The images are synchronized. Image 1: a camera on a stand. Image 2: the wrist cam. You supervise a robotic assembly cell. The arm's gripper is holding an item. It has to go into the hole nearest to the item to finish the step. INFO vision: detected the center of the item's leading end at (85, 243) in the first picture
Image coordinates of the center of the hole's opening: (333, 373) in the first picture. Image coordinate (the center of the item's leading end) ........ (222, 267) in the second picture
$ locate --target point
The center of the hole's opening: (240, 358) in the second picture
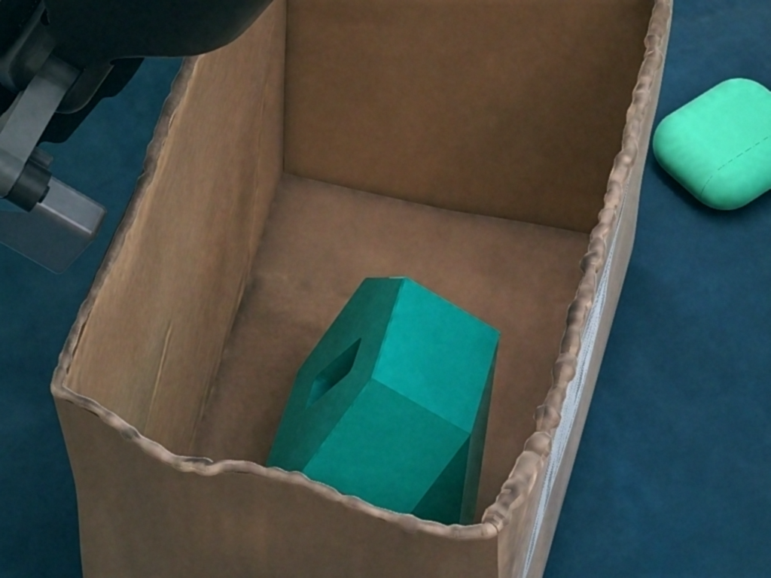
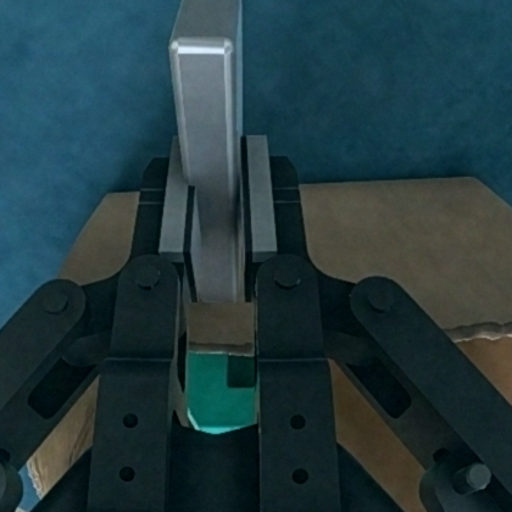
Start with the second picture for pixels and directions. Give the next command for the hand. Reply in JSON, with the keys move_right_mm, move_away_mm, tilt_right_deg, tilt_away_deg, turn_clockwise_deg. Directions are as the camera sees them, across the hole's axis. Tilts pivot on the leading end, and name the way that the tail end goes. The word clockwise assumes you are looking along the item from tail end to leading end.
{"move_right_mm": 5.2, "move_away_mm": 2.1, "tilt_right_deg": -1, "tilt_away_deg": 0, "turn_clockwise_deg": -3}

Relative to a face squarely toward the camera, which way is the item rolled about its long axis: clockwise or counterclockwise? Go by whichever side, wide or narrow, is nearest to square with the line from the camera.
Clockwise
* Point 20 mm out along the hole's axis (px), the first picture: (277, 342)
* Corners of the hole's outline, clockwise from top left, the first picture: (315, 376), (362, 335), (351, 371), (303, 411)
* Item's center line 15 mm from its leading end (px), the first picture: (40, 218)
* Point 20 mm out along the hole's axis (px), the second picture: (240, 342)
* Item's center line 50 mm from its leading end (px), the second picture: (216, 160)
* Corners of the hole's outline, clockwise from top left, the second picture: (226, 331), (254, 330), (256, 387), (226, 388)
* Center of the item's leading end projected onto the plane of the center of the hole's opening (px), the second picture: (230, 363)
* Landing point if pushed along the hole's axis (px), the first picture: (332, 383)
